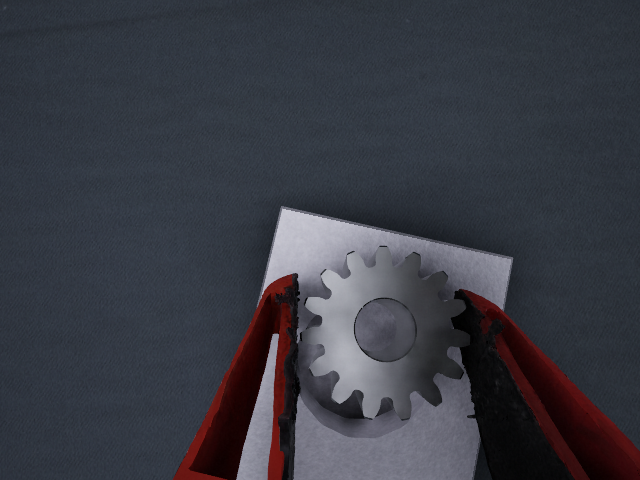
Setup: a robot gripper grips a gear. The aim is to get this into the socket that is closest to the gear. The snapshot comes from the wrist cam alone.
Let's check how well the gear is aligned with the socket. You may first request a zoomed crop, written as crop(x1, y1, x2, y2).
crop(180, 110, 510, 440)
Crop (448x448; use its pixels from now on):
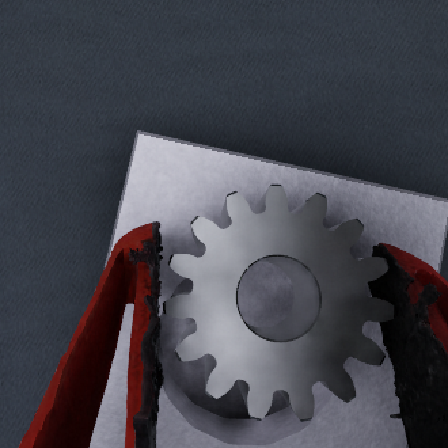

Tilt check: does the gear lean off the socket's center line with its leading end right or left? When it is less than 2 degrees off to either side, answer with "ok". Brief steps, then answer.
Leading end at (261, 294)
20 mm back along its center line: (274, 296)
If it were straight, that would be at (274, 309)
The difference has a component of 0.4 px left
At about 5.19 px/mm, that's 0.4 / 5.19 = 0.1 mm
Its tail end leans asin(0.1 / 20) = 0° that way
=> ok

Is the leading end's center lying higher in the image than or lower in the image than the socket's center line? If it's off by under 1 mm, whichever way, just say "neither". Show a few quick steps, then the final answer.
Leading end at (261, 294), socket at (248, 348)
Gap along the axis ≈ 5.5 mm
Pushed straight in, it lands at (258, 290)
Its miss has a component of 57.4 px up in the image
Scale that way ≈ 4.2 px/mm
Offset = 57.4 / 4.2 = 13.7 mm
=> higher

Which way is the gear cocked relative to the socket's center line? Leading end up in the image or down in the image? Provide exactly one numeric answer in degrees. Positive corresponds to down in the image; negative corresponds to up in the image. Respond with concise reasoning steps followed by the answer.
Leading end at (261, 294)
20 mm back along its center line: (274, 296)
If it were straight, that would be at (274, 309)
The difference has a component of 12.4 px up in the image
At about 5.28 px/mm, that's 12.4 / 5.28 = 2.3 mm
Its tail end leans asin(2.3 / 20) = 7° that way, so its leading end points down in the image
=> 7

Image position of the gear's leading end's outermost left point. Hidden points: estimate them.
(170, 293)

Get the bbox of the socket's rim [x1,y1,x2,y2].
[155, 253, 341, 444]

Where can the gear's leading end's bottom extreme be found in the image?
(264, 391)

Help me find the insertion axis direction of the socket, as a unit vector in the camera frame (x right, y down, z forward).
[0.02, 0.09, 1.00]

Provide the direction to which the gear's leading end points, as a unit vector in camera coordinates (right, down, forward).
[0.02, 0.21, 0.98]
